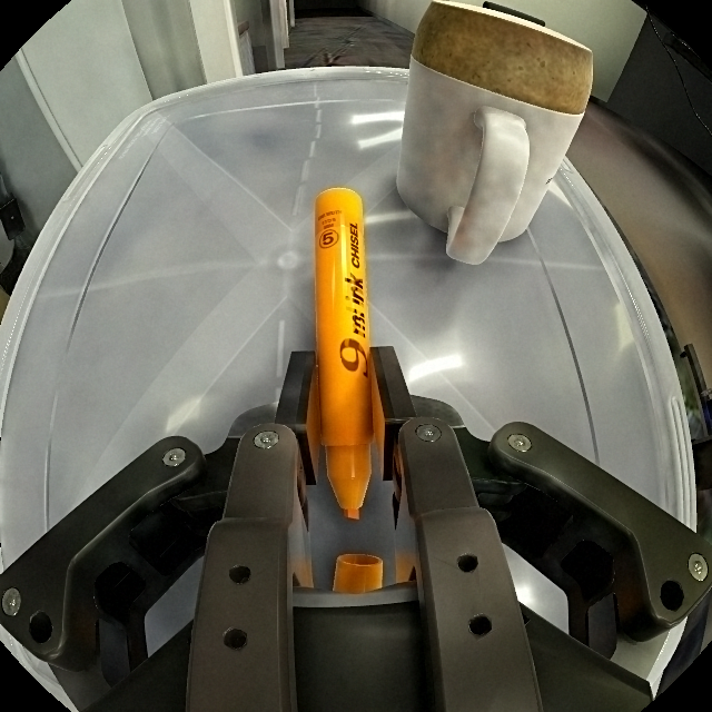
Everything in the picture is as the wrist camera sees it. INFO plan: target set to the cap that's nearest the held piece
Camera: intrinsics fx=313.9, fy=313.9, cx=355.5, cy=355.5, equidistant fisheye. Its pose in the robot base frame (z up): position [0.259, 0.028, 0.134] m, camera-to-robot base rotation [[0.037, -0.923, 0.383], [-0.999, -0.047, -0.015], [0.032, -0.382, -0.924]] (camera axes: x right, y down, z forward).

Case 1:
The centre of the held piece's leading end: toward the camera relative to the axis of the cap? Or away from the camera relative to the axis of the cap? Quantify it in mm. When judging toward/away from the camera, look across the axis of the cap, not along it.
toward, 8 mm

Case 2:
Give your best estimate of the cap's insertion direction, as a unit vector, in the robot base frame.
[-1.00, 0.04, -0.03]

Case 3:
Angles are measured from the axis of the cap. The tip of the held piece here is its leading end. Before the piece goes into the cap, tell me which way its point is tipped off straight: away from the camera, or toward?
Away

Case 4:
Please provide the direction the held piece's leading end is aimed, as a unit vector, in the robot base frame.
[-0.98, -0.09, -0.20]

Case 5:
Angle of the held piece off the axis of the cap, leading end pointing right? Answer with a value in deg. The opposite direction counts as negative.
7

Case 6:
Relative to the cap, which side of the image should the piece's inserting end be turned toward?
Left

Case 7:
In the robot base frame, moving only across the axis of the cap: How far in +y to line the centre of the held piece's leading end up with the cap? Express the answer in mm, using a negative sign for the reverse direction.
-4

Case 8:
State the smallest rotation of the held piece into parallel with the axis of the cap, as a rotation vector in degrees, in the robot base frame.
[1, 10, -7]

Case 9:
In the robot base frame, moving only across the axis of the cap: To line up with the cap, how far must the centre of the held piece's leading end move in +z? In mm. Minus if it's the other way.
-8

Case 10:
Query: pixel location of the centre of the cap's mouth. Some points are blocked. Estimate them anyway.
(359, 559)

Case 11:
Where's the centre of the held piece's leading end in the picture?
(353, 520)

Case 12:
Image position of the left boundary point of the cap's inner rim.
(340, 557)

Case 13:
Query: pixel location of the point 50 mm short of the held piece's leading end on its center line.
(345, 369)

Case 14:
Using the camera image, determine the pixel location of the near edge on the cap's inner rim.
(359, 564)

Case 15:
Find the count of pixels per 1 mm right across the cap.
2.8

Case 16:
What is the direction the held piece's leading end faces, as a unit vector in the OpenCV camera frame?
[0.05, 0.98, -0.19]

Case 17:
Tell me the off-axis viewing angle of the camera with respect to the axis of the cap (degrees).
74 degrees

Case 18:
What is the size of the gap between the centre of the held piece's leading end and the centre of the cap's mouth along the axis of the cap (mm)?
16 mm

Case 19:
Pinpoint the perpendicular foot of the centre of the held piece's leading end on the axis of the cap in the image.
(363, 517)

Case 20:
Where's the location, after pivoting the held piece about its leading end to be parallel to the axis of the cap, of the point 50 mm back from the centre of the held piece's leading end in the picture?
(363, 375)

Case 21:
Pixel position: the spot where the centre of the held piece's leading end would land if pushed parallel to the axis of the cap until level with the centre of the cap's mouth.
(349, 565)
